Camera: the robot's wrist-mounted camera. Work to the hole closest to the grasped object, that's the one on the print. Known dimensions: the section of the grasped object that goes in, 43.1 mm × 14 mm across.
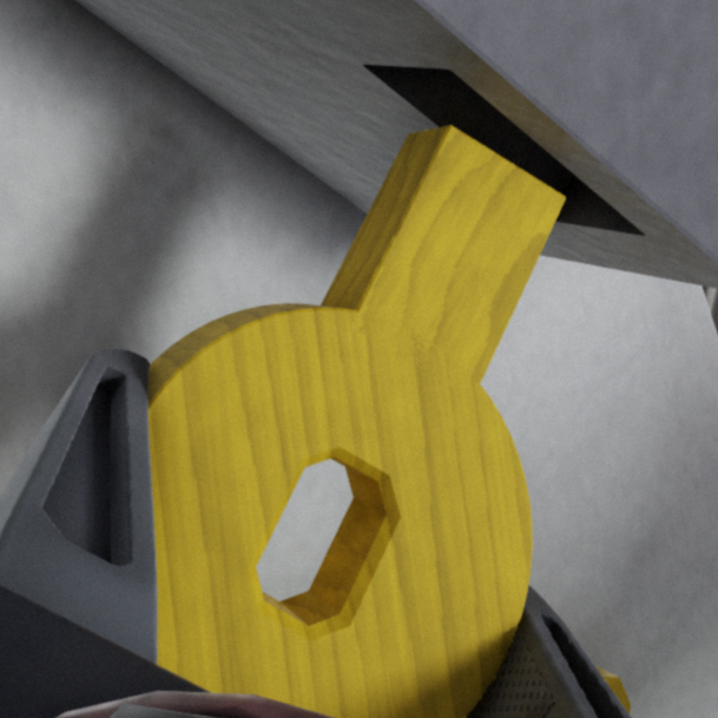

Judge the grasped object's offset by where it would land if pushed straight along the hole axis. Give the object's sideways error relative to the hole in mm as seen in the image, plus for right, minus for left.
-2 mm
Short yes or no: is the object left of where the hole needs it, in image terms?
Yes
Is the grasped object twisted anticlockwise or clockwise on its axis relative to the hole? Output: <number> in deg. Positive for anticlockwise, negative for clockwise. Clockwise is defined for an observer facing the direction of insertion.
24
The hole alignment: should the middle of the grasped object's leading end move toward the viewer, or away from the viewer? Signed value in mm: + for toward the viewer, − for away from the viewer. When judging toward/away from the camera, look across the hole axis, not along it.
-3
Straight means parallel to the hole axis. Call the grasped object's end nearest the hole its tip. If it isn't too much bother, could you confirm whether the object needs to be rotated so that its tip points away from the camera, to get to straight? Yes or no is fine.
Yes
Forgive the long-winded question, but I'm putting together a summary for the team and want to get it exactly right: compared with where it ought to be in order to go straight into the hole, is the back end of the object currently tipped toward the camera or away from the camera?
Away
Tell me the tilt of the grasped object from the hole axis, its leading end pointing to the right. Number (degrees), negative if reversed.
4
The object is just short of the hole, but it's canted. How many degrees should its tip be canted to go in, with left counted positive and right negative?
+4°
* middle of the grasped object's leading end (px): (485, 163)
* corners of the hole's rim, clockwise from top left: (361, 64), (449, 69), (647, 236), (556, 221)
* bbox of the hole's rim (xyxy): [361, 64, 647, 236]
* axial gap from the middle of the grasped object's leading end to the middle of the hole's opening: 4 mm
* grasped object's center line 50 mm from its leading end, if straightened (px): (330, 543)
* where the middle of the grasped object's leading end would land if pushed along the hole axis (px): (495, 139)
